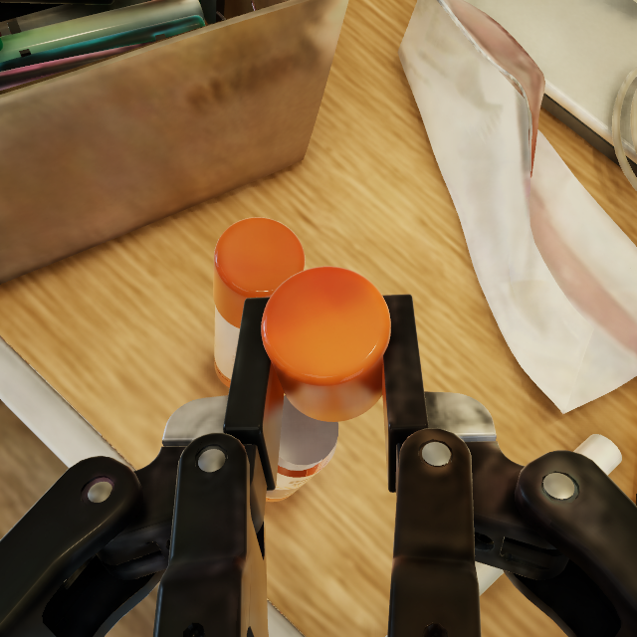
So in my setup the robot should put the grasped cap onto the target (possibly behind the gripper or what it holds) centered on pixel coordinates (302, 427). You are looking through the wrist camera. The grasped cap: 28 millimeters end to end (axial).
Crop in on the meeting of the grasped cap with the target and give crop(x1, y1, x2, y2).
crop(210, 310, 450, 550)
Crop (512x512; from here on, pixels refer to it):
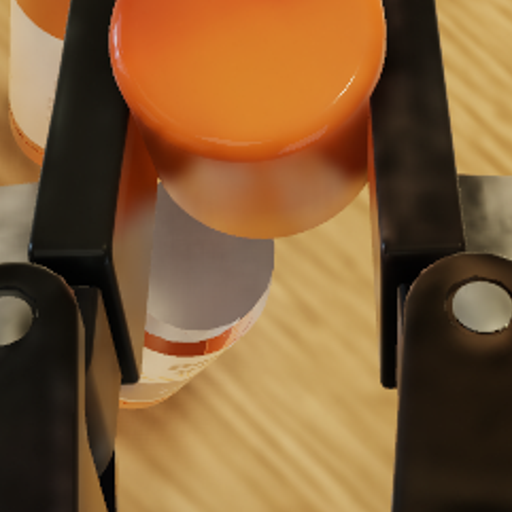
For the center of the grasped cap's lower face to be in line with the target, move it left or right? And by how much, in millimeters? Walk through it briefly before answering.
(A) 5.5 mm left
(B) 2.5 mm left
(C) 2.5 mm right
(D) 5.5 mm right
Leading end at [264, 124], target at [197, 250]
Gap along the axis ≈ 36.3 mm
Pushed straight on, it lands at [215, 200]
Its miss has a component of 18.1 px right
Scale that way ≈ 7.34 px/mm
Offset = 18.1 / 7.34 = 2.5 mm
So: B
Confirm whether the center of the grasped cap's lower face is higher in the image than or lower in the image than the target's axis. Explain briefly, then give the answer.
Leading end at [264, 124], target at [197, 250]
Gap along the axis ≈ 36.3 mm
Pushed straight on, it lands at [215, 200]
Its miss has a component of 50.5 px up in the image
Scale that way ≈ 7.29 px/mm
Offset = 50.5 / 7.29 = 6.9 mm
So: Higher
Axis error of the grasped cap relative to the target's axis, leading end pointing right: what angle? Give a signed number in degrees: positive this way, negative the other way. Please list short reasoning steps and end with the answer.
Leading end at [264, 124]
20 mm back along its center line: [252, 55]
If it were straight, that would be at [302, 66]
The difference has a component of 48.4 px left
At about 10.01 px/mm, that's 48.4 / 10.01 = 4.8 mm
Its top leans asin(4.8 / 20) = 14° that way, so its leading end points right
So: 14
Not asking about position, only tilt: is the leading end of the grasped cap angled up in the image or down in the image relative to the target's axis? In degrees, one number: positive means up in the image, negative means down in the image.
-3
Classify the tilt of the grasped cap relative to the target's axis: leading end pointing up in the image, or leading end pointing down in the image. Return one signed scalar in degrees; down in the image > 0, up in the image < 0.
3
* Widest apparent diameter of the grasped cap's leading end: 238 px
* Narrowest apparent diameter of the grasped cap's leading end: 222 px
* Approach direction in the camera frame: [-0.16, 0.36, 0.92]
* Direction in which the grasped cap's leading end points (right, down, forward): [0.08, 0.41, 0.91]
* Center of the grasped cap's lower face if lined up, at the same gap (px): [243, 183]
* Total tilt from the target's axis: 14°
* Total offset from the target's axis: 7.4 mm
